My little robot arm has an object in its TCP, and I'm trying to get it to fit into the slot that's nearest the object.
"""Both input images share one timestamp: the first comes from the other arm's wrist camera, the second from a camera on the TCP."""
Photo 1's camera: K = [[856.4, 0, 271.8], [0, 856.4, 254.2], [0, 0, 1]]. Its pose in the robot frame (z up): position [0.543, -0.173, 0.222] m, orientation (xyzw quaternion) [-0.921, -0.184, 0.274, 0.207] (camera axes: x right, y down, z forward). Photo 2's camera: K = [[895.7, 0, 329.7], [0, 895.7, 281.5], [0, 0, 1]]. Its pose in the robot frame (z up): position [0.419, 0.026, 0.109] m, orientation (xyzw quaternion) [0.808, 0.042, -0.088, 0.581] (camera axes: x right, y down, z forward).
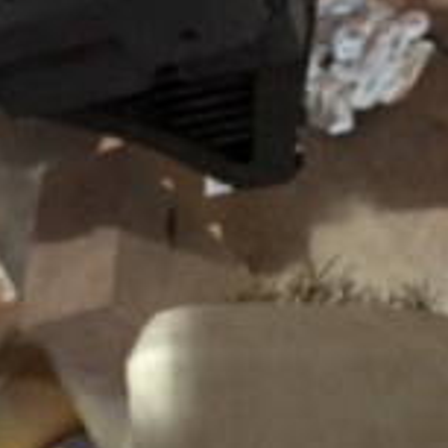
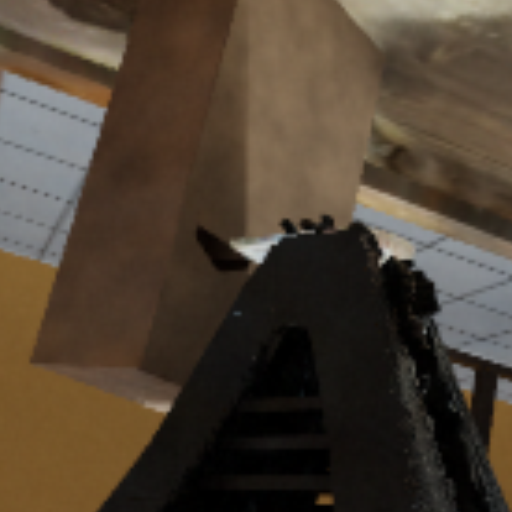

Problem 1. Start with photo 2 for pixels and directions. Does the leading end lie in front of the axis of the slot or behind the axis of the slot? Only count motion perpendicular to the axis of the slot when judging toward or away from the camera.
In front
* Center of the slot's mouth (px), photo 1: [170, 225]
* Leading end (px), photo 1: [206, 183]
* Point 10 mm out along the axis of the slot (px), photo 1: [203, 216]
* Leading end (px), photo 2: [246, 253]
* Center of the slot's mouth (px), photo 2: [222, 256]
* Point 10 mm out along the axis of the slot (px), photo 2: [269, 254]
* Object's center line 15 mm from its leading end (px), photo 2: [328, 250]
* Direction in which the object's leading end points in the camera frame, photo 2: [-0.83, 0.02, 0.56]
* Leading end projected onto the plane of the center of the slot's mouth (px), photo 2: [186, 256]
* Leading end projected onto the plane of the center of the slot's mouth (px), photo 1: [165, 195]
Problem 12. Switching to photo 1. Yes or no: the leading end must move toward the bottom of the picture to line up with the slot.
Yes
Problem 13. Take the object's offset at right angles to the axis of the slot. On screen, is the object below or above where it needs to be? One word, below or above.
above
